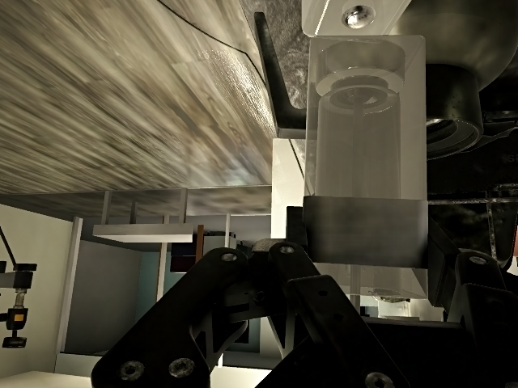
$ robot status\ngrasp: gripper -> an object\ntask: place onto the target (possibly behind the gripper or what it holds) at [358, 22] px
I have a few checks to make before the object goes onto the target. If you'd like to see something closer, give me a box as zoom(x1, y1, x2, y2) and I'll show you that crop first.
zoom(280, 0, 450, 170)
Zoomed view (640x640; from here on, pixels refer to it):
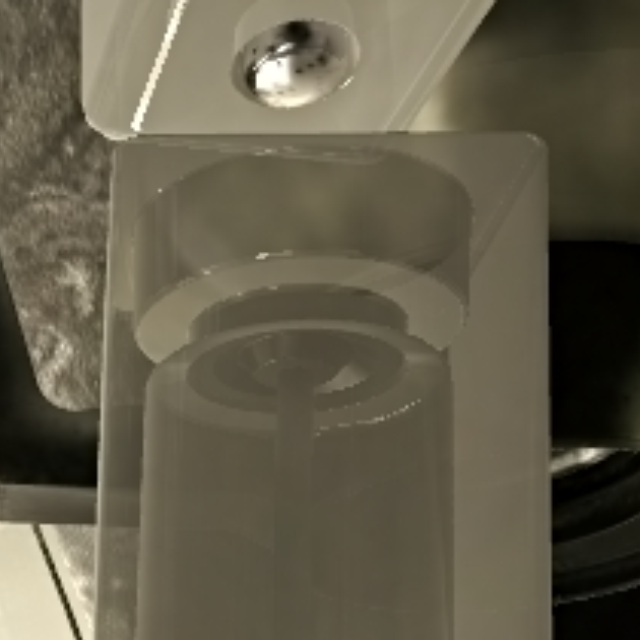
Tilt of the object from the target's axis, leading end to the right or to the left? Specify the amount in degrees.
3° right
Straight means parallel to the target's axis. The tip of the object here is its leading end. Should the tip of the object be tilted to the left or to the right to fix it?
The tip should be tilted to the left.
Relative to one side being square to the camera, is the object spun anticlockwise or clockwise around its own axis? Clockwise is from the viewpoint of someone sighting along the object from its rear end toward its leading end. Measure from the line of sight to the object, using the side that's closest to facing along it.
Clockwise
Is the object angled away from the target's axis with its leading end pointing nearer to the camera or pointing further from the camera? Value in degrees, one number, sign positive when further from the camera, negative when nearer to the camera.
-5
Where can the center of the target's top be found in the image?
[295, 84]
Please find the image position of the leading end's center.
[297, 234]
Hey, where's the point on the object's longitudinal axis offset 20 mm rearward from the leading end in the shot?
[295, 386]
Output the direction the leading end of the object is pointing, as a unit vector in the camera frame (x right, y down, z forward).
[0.05, -0.99, 0.15]
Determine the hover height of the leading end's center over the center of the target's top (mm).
22.2
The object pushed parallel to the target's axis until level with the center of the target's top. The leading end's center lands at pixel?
[291, 82]
